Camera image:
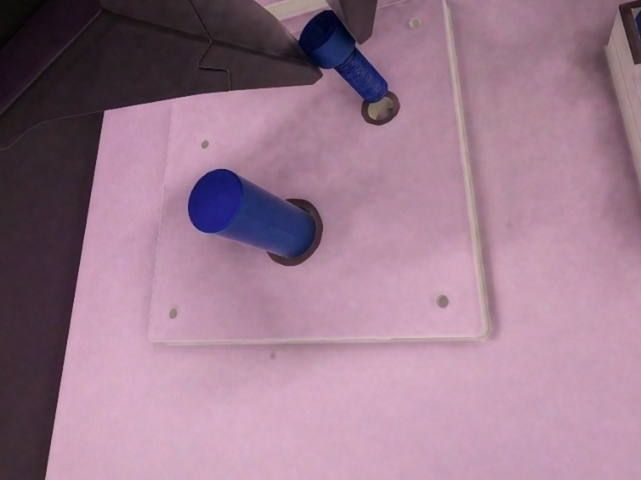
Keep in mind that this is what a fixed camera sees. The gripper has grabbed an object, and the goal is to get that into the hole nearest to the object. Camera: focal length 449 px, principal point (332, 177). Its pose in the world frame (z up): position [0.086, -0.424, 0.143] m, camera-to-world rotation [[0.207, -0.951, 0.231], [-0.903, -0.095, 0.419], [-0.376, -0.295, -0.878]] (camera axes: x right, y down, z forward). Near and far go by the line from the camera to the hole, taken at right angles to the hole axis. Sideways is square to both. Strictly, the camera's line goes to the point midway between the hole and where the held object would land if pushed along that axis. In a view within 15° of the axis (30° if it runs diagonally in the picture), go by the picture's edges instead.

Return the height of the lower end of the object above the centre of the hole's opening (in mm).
13 mm

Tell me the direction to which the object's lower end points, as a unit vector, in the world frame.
[-0.09, -0.28, -0.96]

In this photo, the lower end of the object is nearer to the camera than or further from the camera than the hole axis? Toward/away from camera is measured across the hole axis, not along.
nearer

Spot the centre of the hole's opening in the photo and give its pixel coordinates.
(379, 107)

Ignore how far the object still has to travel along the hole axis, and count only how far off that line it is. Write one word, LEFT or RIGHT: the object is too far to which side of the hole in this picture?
RIGHT

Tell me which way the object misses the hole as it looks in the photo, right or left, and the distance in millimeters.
Right, 2 millimeters

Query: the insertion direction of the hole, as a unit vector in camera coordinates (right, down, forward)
[0.38, 0.30, 0.88]

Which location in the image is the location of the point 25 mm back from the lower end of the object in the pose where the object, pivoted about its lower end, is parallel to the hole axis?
(346, 44)

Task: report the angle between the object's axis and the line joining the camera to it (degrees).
48°

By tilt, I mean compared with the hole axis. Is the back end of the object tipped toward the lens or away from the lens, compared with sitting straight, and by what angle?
Away from the lens, 15°

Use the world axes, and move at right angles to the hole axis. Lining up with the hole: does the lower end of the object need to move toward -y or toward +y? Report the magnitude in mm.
+y, 3 mm

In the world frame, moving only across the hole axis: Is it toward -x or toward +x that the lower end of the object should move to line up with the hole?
+x

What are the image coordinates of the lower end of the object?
(376, 91)

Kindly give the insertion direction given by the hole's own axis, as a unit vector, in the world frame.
[0.00, 0.00, -1.00]

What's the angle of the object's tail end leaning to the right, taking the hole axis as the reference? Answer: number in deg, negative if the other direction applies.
-9

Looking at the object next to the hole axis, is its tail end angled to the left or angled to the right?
left

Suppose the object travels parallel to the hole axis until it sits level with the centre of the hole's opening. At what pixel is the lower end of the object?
(387, 110)

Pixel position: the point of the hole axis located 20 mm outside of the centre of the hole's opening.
(360, 77)
